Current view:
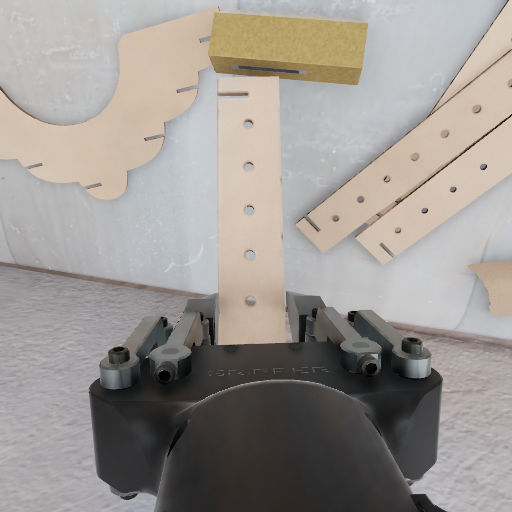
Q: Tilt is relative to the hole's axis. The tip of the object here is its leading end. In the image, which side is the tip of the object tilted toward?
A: Left
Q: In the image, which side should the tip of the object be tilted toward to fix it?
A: Right
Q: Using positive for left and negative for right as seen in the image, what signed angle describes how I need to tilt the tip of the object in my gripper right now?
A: -9°
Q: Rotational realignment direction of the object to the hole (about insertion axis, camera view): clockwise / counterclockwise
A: counterclockwise
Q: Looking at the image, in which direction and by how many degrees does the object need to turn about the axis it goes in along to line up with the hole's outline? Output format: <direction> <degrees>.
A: counterclockwise 6
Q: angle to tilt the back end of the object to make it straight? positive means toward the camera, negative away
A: -6°
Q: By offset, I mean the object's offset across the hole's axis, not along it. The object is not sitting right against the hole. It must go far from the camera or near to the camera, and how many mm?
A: Far from the camera, by 3.6 mm.
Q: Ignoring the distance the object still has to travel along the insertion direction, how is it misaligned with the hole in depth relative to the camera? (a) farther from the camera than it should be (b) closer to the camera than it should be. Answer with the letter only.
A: b
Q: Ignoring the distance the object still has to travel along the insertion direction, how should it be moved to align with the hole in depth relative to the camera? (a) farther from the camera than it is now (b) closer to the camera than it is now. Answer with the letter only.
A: a
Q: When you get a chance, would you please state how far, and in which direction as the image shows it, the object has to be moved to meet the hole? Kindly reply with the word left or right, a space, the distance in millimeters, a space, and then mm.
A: right 10.6 mm
